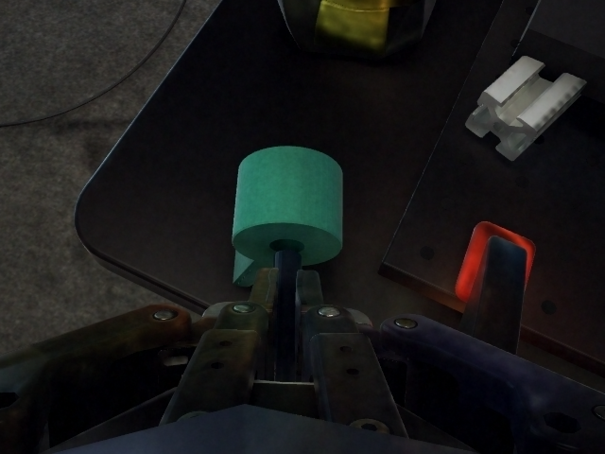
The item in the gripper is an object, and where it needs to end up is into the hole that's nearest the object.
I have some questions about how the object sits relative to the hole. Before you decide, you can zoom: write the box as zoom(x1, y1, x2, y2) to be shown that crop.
zoom(240, 210, 360, 330)
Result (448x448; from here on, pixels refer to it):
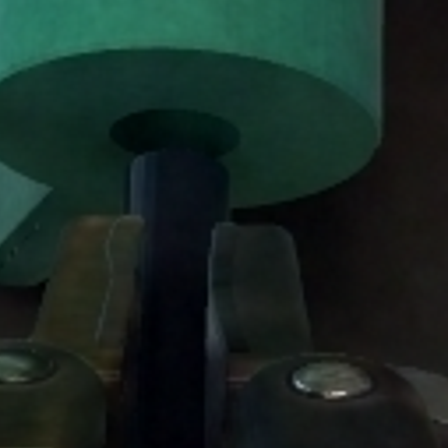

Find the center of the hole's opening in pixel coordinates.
(175, 135)

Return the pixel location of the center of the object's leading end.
(177, 172)

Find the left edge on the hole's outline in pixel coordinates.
(109, 132)

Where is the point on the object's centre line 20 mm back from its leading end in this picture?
(170, 373)

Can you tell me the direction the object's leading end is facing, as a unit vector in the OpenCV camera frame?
[0.02, -0.85, 0.52]

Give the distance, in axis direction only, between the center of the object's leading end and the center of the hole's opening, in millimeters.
2.8 mm

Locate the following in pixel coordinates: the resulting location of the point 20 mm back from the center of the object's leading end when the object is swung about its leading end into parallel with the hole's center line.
(167, 381)

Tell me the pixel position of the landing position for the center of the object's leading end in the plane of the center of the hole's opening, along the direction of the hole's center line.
(178, 144)

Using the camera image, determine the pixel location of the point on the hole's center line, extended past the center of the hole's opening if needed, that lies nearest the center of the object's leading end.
(174, 163)

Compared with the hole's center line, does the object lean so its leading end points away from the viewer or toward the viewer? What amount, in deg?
away, 6°

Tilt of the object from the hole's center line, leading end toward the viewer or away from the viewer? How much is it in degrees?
away, 6°

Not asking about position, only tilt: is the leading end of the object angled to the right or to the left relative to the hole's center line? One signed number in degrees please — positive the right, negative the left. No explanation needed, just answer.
-1

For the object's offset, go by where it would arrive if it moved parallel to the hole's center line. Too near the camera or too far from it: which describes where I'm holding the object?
Too far from it.

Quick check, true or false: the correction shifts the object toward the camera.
True
